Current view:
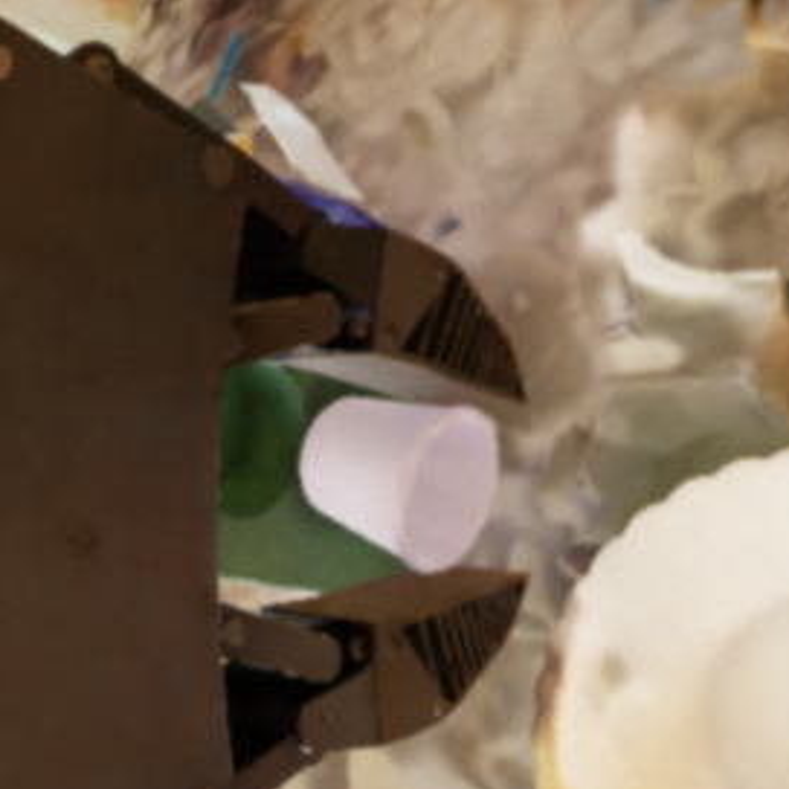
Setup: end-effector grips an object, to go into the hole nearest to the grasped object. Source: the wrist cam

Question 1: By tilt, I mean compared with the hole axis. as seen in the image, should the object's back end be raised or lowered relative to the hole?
it should be raised.
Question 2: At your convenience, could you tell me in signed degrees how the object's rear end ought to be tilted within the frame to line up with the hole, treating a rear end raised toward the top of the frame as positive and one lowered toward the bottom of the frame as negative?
+5°
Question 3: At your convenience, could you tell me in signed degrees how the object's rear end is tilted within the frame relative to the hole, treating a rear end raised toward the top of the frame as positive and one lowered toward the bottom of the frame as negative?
-5°
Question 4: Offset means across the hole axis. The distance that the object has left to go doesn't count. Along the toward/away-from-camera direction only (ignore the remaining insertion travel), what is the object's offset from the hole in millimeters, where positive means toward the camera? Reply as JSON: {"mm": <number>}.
{"mm": -26.2}
